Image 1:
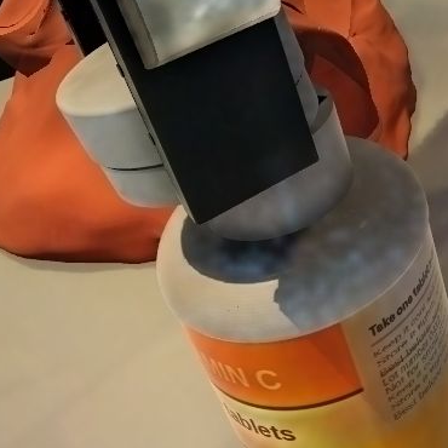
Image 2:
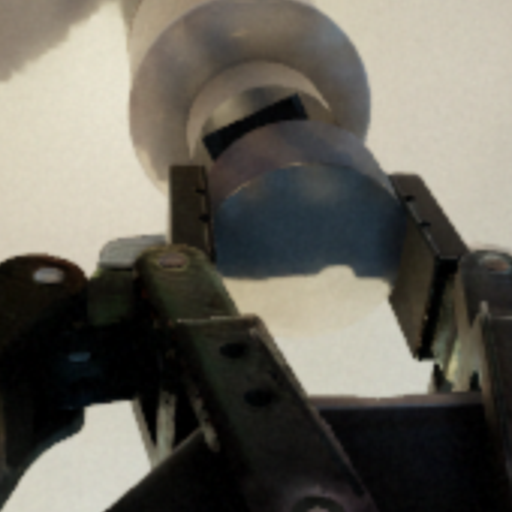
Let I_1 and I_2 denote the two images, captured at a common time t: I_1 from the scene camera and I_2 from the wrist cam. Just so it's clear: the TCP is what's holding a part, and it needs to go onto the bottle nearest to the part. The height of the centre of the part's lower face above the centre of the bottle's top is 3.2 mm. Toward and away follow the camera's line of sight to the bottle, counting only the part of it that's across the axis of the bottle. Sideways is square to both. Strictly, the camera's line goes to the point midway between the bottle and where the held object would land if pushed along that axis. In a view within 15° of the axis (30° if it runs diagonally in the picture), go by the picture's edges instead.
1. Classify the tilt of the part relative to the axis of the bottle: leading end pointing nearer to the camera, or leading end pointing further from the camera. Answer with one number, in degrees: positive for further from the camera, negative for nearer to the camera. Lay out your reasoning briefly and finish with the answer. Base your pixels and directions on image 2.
Leading end at [293, 205]
10 mm back along its center line: [300, 231]
If it were straight, that would be at [303, 227]
The difference has a component of 2.5 px further from the camera
At about 4.47 px/mm, that's 2.5 / 4.47 = 0.6 mm
Its back end leans asin(0.6 / 10) = 3° that way, so its leading end points nearer to the camera
Answer: -3
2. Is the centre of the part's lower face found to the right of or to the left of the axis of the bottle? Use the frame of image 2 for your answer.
right
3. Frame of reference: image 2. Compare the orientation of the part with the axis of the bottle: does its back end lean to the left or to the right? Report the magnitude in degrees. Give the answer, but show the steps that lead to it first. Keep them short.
Leading end at [293, 205]
10 mm back along its center line: [300, 231]
If it were straight, that would be at [303, 227]
The difference has a component of 4.1 px to the left
At about 5.2 px/mm, that's 4.1 / 5.2 = 0.8 mm
Its back end leans asin(0.8 / 10) = 5° that way, so its leading end points to the right
Answer: 5° left
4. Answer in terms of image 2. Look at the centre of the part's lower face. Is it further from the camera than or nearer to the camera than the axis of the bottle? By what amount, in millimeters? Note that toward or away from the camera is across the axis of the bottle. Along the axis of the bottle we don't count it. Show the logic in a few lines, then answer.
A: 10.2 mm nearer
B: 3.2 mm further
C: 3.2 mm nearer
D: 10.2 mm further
Image 2: leading end at [293, 205], bottle at [269, 158]
Image 1: leading end at [217, 136], bottle at [254, 120]
Let g be the gap along the axis, d the offset away from image 2's camera, and s the offset to the right in image 2
s ≈ 1.0 mm
In image 2 it looks 10.6 mm out along the axis: 0.42 g + 0.91 d - 0.01 s = 10.6
In image 1 it looks -0.5 mm out along the axis: 0.89 g - 0.3 d - 0.34 s = -0.5
Solving: g = 3.2 mm, d = 10.2 mm
Answer: D
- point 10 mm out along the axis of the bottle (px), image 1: [237, 75]
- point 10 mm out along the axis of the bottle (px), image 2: [277, 179]
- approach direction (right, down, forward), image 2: [-0.01, -0.31, 0.95]
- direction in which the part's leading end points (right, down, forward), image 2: [0.04, -0.38, 0.92]
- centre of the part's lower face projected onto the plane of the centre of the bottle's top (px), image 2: [291, 198]
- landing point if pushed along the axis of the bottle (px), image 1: [223, 151]
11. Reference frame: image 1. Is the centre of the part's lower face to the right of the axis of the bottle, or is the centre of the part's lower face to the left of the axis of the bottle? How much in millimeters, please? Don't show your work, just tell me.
7.2 mm left
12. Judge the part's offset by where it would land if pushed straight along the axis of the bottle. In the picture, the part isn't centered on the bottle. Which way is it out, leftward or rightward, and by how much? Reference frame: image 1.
Leftward, 7.2 mm
